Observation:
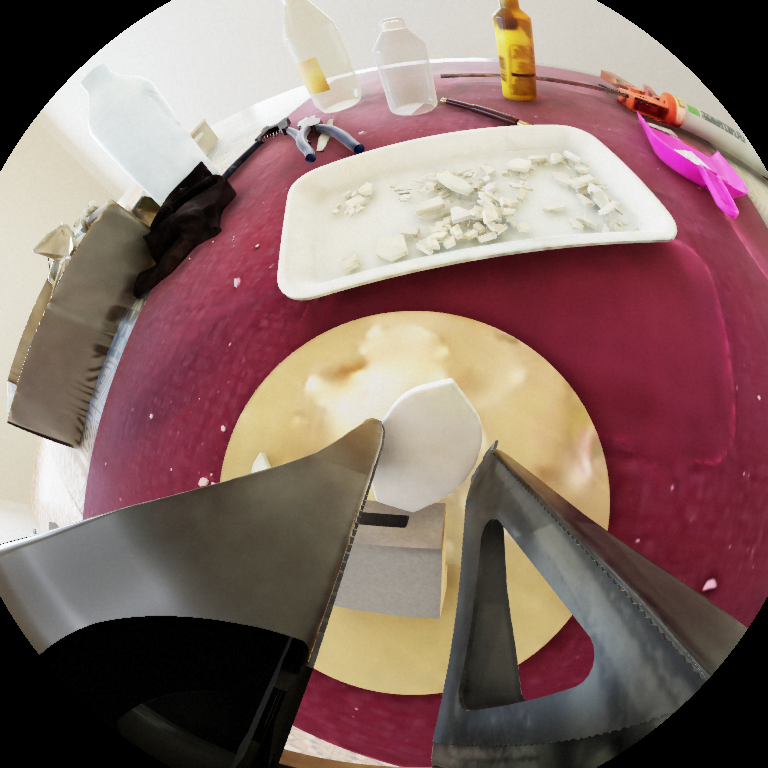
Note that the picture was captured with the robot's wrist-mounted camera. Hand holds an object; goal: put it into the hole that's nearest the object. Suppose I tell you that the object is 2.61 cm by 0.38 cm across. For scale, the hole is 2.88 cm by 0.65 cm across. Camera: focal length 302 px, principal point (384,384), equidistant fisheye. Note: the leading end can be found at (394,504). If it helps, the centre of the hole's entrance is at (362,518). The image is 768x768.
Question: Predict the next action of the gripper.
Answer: Tilt the object's rear end 22.0° left and 17.3° away from the camera, pivoting on its leading end. Shift the object 9.9 mm left and 4.7 mm away from the camera. Then guide it straight in.
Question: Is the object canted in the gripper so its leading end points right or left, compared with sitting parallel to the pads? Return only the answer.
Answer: Left
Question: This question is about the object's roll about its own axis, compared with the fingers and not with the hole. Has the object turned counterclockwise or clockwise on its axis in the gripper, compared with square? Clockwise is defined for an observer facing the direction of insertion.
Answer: Clockwise
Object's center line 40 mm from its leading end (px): (455,387)
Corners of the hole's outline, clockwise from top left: (324,508), (409,515), (406,527), (316,519)
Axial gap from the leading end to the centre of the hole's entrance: 7.1 mm
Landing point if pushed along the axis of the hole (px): (395,523)
